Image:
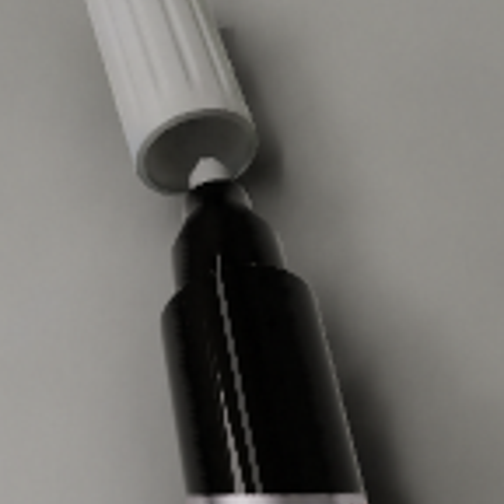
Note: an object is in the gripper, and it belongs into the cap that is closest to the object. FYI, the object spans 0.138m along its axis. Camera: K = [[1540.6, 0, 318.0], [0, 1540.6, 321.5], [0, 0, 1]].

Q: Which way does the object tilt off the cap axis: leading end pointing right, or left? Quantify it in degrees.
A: right, 5.3°
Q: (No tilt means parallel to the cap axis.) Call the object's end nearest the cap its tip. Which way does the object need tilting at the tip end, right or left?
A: Left
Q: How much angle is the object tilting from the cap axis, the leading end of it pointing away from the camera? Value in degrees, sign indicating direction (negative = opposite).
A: 4.5
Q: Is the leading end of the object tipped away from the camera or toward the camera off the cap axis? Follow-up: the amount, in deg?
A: away, 4.5°
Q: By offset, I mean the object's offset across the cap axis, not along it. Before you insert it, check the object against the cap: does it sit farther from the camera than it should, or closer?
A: Closer
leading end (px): (206, 160)
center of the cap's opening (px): (197, 155)
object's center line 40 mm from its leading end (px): (272, 480)
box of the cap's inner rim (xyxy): [143, 116, 250, 193]
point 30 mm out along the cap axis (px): (275, 382)
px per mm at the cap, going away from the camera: 6.3
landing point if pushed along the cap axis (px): (198, 137)
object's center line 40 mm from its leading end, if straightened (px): (319, 485)
